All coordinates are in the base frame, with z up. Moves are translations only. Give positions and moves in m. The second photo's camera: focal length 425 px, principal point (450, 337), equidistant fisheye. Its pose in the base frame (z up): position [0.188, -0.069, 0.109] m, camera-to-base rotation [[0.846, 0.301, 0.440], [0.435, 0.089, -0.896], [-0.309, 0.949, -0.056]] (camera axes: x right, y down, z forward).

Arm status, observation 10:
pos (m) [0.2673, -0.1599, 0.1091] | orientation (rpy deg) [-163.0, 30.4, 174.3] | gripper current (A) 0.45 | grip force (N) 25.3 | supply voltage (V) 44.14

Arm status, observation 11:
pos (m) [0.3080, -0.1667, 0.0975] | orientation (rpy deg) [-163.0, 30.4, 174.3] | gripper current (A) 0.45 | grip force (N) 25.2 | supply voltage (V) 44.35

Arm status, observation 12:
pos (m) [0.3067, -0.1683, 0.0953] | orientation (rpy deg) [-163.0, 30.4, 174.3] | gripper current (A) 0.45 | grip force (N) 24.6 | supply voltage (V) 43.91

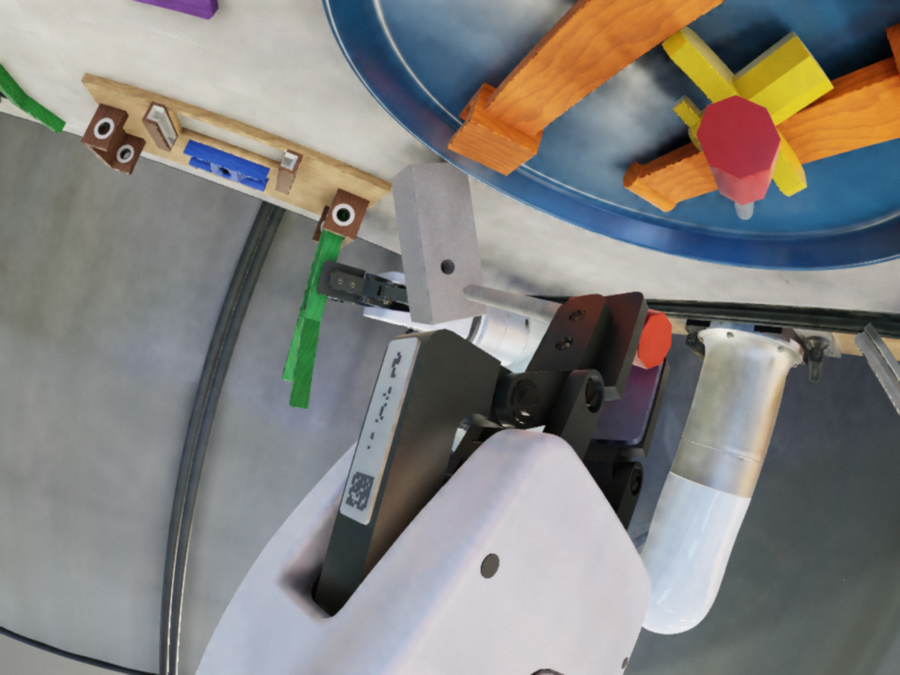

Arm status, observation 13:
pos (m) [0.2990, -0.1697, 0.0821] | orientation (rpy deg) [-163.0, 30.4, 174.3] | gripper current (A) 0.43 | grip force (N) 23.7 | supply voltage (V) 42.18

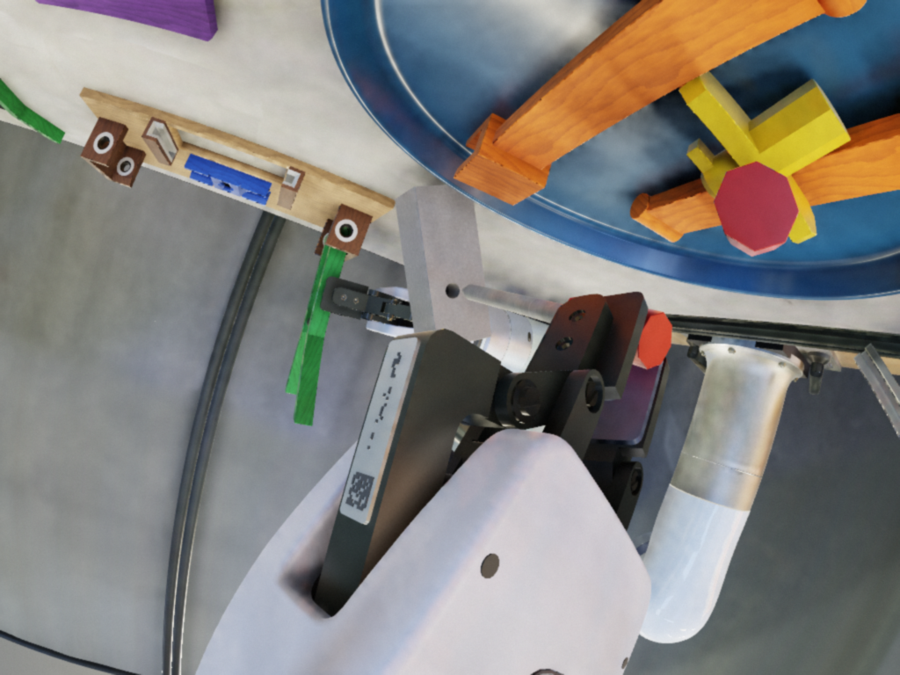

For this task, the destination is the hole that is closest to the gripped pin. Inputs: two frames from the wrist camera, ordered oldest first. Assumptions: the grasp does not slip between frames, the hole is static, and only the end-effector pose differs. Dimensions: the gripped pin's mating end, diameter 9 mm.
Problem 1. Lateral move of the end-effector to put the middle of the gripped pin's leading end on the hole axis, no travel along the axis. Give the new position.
[0.3010, -0.1697, 0.0813]
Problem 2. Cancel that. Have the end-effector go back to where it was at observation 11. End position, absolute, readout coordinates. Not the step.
[0.3080, -0.1667, 0.0975]
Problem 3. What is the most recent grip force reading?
23.7 N
